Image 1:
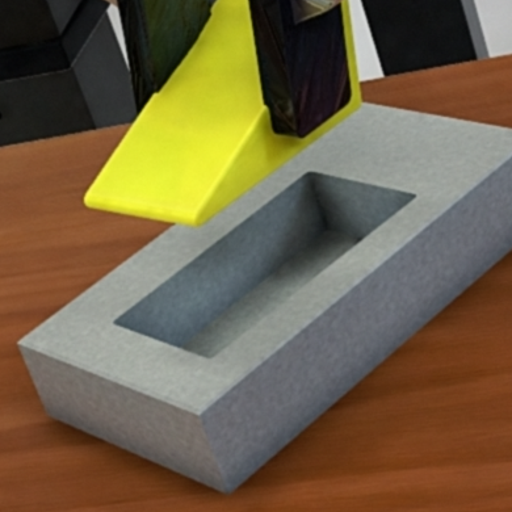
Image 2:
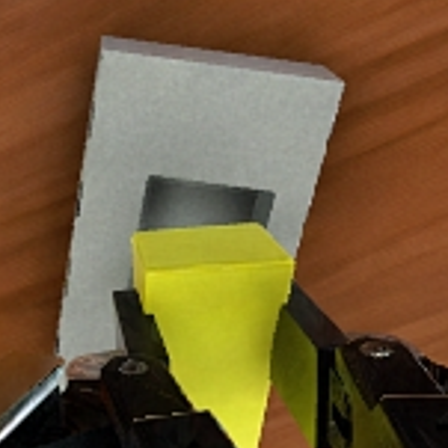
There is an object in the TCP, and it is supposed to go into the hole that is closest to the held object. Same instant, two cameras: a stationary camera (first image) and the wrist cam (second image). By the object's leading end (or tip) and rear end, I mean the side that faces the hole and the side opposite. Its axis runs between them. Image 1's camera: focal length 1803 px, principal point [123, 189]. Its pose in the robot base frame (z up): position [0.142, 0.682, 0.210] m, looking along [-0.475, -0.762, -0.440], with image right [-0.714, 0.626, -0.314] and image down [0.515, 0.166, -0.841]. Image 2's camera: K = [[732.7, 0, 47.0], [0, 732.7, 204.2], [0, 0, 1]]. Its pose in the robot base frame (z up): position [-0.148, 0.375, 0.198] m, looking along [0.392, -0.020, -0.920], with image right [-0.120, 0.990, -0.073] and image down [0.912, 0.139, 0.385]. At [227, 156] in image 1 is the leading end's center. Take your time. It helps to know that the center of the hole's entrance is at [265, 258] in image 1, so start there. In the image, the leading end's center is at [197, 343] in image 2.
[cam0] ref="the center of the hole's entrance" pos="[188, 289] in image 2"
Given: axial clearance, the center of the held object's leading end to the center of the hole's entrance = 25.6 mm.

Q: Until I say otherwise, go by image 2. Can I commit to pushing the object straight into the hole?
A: No. Swing the object's rear end 6° left and 6° farther from the camera, pivoting on its leading end. Roll it 11° clockwise, as seen from its rear end. Then slide it straight in.

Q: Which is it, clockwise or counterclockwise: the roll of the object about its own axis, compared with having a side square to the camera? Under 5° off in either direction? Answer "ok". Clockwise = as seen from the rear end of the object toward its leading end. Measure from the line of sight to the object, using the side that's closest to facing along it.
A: Clockwise
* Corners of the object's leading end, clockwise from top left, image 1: [83, 210], [250, 93], [364, 106], [202, 231]
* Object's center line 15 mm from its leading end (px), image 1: [216, 89]
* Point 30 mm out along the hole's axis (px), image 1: [224, 137]
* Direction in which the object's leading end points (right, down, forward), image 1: [0.18, 0.89, 0.41]
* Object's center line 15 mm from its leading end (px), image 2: [210, 373]
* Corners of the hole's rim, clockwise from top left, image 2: [148, 174], [276, 192], [223, 392], [110, 375]
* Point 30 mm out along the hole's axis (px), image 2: [201, 352]
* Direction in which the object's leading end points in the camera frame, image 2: [0.00, -0.26, 0.96]
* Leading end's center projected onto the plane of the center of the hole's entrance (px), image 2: [186, 290]
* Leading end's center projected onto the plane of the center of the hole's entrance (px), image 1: [262, 259]
